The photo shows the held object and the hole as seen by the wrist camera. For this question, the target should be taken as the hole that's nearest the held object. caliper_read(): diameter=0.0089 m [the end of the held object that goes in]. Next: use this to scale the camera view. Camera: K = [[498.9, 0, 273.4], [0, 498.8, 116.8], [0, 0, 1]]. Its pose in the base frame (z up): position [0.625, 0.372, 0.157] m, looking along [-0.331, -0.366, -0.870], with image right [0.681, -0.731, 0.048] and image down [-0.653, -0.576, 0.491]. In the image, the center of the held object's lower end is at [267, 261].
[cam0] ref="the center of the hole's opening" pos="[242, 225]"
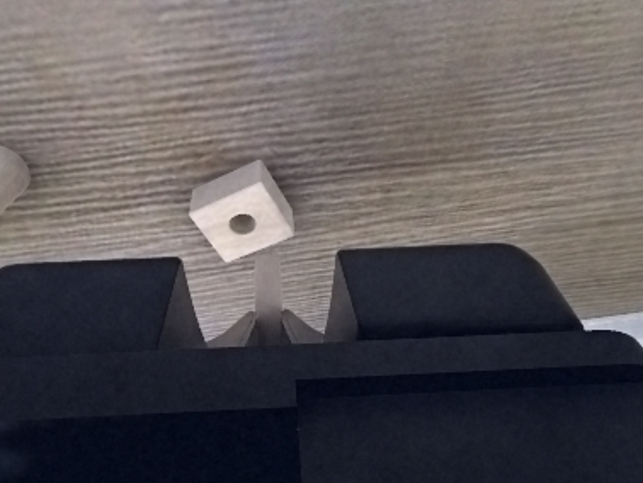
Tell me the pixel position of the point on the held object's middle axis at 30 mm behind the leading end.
[268, 338]
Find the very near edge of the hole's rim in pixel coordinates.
[242, 214]
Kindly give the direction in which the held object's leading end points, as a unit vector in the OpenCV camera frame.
[-0.03, -0.51, 0.86]
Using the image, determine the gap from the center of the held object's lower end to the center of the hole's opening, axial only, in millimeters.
16.4 mm
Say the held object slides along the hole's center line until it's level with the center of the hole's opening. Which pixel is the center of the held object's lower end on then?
[265, 229]
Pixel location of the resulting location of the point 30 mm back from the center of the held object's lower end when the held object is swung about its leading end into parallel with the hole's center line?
[270, 337]
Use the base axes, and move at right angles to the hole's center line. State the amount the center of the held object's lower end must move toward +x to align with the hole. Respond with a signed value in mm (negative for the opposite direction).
-4.0
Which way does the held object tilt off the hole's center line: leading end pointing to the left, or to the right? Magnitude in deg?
Right, 1 deg
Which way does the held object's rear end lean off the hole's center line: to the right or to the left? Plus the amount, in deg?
Left, 1 deg
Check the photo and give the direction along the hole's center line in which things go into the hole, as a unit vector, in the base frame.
[0.00, 0.00, -1.00]
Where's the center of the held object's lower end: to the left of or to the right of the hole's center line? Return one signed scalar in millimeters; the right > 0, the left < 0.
+8.5
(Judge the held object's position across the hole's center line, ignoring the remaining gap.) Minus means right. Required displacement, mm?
8.5 mm
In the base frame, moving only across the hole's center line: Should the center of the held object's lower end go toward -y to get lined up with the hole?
No
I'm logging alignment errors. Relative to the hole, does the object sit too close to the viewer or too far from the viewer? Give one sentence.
It sits too far from the viewer.
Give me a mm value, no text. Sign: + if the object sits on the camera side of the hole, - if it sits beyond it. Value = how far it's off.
-2.3
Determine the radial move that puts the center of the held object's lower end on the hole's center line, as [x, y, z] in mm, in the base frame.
[-4.0, 7.8, 0.0]
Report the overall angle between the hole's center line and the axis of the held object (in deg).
2 deg
